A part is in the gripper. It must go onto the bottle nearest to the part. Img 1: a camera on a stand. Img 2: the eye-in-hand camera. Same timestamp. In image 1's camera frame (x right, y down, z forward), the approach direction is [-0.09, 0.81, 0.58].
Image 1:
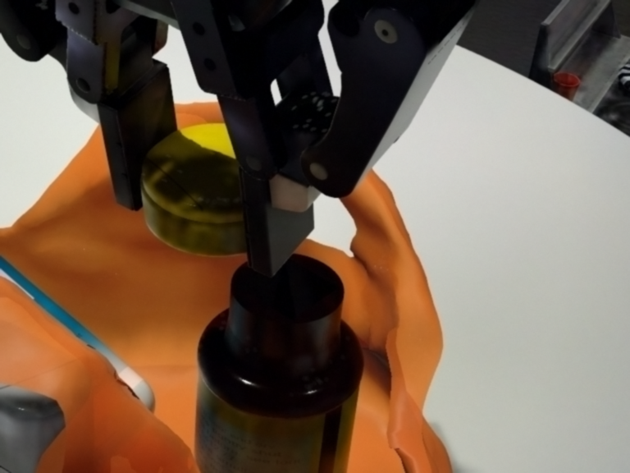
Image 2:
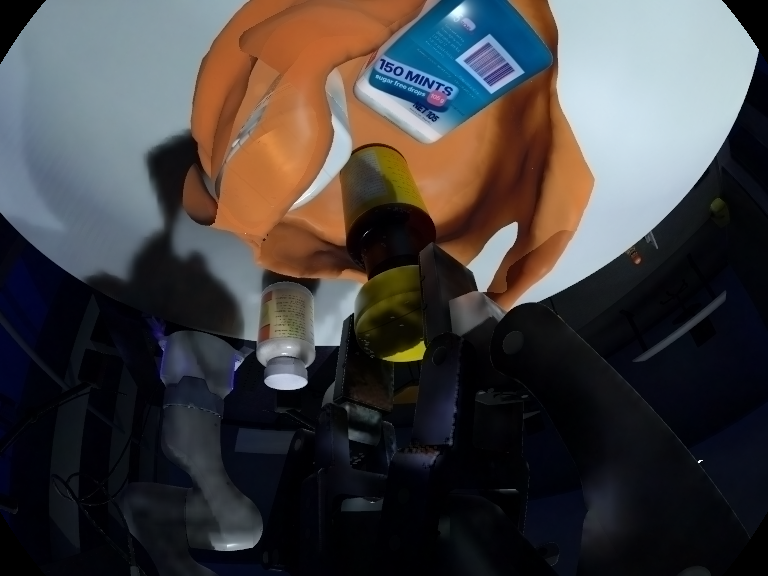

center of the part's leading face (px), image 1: (218, 208)
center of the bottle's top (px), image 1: (287, 286)
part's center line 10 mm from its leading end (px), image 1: (218, 179)
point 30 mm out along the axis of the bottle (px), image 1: (296, 201)
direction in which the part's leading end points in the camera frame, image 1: [-0.05, 0.77, 0.63]
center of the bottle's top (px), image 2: (401, 277)
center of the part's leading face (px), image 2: (407, 303)
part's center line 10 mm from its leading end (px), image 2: (411, 324)
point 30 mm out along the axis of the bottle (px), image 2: (414, 330)
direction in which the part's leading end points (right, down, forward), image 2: [-0.10, -0.75, 0.65]
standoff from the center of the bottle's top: 30.0 mm
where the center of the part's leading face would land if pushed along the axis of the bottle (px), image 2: (393, 247)
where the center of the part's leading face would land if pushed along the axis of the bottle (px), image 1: (213, 296)
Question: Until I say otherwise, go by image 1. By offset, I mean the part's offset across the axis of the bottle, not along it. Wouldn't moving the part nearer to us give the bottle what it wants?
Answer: No
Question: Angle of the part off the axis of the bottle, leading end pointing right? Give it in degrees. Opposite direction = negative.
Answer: 2
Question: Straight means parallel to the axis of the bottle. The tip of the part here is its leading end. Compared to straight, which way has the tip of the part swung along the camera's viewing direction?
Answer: Away from the camera
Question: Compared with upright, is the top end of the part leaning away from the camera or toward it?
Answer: toward
